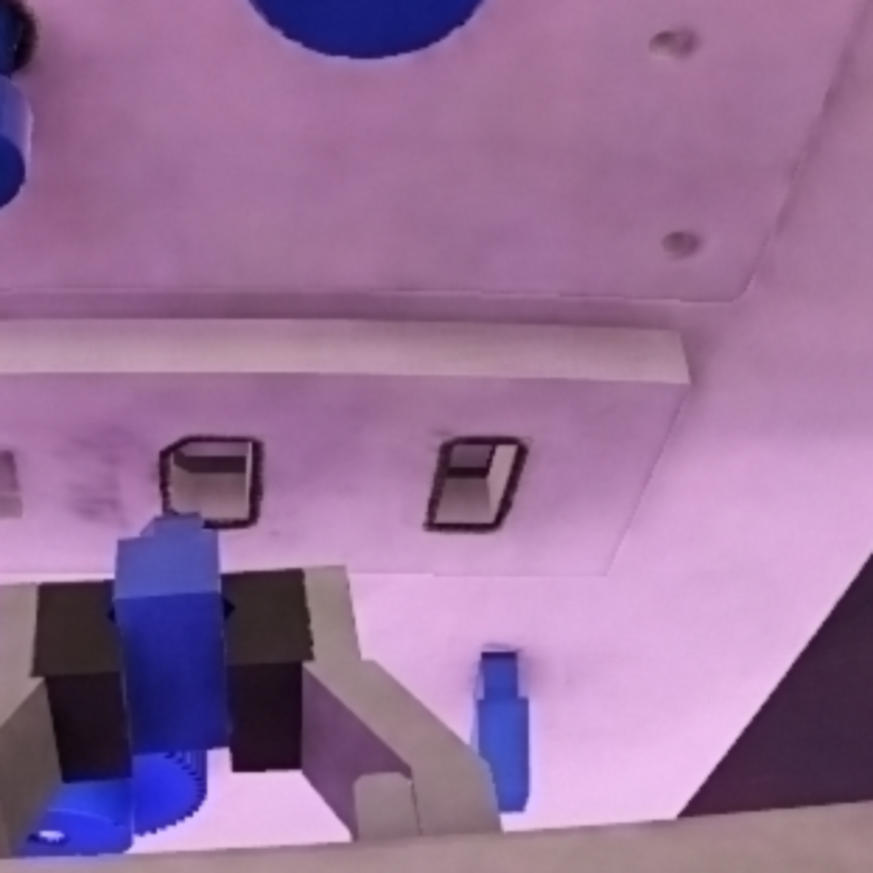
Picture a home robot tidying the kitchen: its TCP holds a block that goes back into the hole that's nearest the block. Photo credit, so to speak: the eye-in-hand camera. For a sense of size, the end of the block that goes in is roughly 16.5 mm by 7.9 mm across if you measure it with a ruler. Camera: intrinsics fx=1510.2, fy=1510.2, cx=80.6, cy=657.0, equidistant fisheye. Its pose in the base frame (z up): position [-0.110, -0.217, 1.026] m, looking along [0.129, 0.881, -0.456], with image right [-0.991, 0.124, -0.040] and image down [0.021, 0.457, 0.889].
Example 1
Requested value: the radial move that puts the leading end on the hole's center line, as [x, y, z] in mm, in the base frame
[-4.2, 7.3, 0.0]
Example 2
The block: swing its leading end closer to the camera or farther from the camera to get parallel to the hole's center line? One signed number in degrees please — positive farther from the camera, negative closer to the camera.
-32.0
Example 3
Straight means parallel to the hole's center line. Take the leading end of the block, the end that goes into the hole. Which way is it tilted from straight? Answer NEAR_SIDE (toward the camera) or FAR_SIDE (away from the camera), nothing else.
FAR_SIDE
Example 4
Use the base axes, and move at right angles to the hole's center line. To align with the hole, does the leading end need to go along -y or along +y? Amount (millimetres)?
+y, 7.3 mm
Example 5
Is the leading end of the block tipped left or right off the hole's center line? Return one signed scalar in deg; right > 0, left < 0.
-1.1
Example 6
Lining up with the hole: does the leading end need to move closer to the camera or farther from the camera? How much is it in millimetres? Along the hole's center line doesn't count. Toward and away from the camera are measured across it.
Farther, 7.0 mm
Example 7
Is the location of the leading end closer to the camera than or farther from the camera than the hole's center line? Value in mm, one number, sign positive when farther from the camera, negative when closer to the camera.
-7.0
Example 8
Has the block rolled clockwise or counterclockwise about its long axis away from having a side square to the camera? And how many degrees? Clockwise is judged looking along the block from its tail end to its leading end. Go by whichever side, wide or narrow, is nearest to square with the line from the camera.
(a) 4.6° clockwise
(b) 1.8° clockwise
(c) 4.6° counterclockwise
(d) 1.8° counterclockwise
c
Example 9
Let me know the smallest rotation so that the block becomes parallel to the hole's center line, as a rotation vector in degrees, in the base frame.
[-32, 3, 0]
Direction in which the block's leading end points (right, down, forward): [0.05, -0.51, 0.86]
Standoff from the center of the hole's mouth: 18.1 mm
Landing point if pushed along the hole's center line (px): (176, 455)
